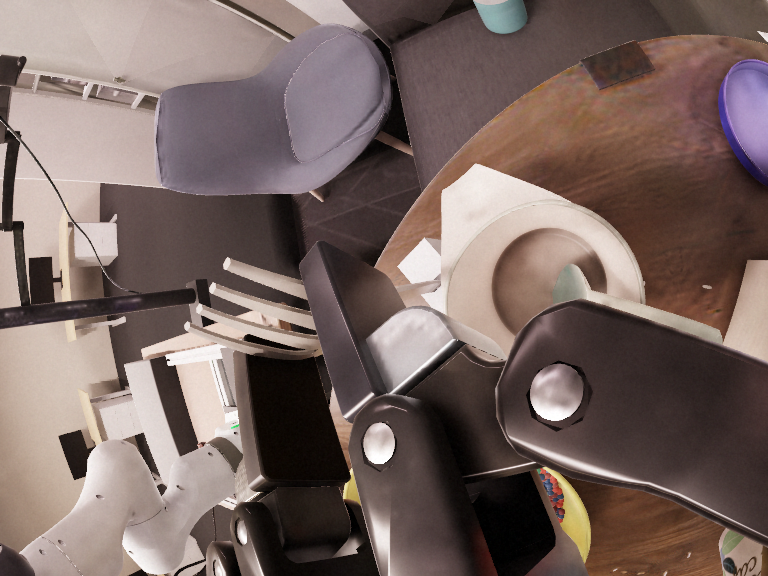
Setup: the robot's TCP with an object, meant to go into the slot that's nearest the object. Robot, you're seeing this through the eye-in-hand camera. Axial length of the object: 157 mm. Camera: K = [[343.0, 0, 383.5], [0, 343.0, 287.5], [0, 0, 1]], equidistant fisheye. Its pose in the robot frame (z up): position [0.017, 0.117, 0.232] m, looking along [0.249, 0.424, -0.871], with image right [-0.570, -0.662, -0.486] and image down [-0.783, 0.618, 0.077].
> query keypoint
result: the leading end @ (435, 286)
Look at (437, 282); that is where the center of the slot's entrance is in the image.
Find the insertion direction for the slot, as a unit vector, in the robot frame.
[0.00, 0.00, -1.00]
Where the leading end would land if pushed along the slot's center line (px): (437, 286)
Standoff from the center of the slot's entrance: 3.1 mm
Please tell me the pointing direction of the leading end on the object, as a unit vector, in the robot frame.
[0.07, 0.11, -0.99]
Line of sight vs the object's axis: 13 deg
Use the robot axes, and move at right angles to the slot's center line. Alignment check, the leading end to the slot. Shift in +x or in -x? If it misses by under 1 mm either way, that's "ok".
+x
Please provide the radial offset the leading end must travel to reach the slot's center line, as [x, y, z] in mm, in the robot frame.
[1.5, -1.0, 0.0]
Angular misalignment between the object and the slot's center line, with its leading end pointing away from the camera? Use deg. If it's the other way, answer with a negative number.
8
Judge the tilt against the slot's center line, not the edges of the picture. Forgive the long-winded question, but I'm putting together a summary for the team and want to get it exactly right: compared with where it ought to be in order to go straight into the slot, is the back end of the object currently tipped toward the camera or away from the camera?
Toward
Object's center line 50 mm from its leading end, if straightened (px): (397, 294)
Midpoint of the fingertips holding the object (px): (305, 313)
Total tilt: 8 deg
